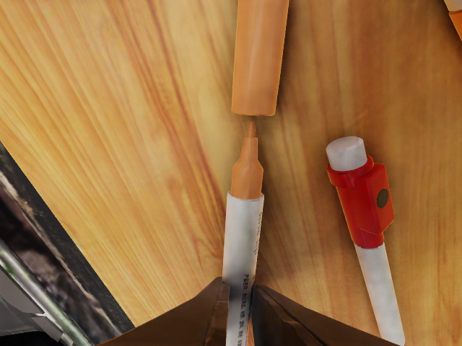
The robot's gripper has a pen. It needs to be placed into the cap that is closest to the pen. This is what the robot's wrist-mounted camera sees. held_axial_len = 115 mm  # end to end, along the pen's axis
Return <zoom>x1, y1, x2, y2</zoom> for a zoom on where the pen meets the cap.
<zoom>170, 90, 300, 220</zoom>
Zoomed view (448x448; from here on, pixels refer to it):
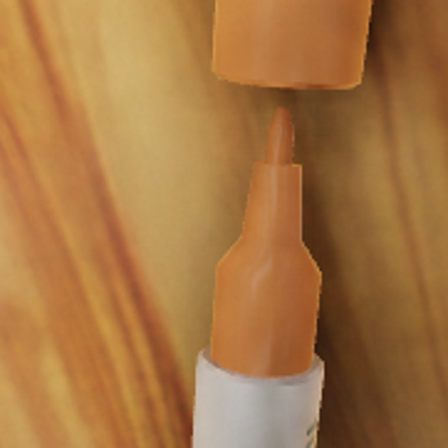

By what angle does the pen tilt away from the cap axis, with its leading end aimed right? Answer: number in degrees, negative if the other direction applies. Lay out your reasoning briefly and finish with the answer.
Leading end at [282, 108]
30 mm back along its center line: [256, 410]
If it were straight, that would be at [255, 396]
The difference has a component of 1.8 px right
At about 9.53 px/mm, that's 1.8 / 9.53 = 0.2 mm
Its rear end leans asin(0.2 / 30) = 0° that way
Answer: 0

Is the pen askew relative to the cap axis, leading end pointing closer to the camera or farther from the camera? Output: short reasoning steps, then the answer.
Leading end at [282, 108]
30 mm back along its center line: [256, 410]
If it were straight, that would be at [255, 396]
The difference has a component of 16.0 px closer to the camera
At about 5.05 px/mm, that's 16.0 / 5.05 = 3.2 mm
Its rear end leans asin(3.2 / 30) = 6° that way, so its leading end points farther from the camera
Answer: farther
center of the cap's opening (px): [285, 82]
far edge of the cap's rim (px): [286, 77]
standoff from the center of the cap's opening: 2.4 mm
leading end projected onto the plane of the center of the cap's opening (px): [285, 80]
